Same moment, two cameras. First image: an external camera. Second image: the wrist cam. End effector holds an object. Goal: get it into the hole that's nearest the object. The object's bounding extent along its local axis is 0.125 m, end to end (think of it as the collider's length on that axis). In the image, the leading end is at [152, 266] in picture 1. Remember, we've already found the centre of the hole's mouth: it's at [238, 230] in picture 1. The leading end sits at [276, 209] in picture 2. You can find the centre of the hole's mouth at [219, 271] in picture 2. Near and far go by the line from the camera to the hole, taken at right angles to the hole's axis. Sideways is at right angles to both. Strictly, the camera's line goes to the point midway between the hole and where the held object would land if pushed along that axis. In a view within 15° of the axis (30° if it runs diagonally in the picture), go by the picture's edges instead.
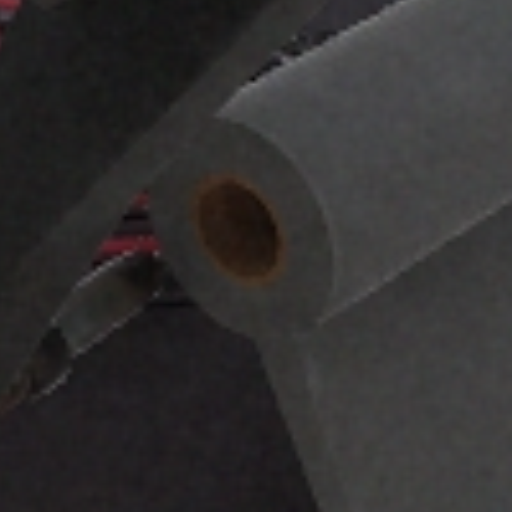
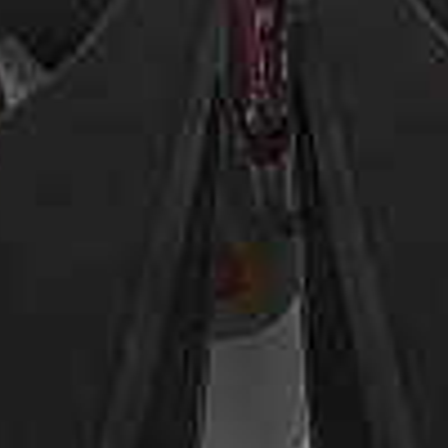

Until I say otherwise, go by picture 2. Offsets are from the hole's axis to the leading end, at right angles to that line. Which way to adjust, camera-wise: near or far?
Near.
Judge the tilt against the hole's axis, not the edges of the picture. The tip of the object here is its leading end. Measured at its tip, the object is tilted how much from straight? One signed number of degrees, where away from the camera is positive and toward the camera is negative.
-5°
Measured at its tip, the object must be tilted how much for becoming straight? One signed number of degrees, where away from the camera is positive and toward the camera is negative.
+5°
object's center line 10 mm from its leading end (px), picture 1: [56, 333]
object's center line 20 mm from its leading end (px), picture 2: [261, 89]
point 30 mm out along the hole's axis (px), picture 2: [189, 109]
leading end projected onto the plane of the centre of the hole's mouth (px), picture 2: [276, 212]
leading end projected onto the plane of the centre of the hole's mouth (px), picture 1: [156, 264]
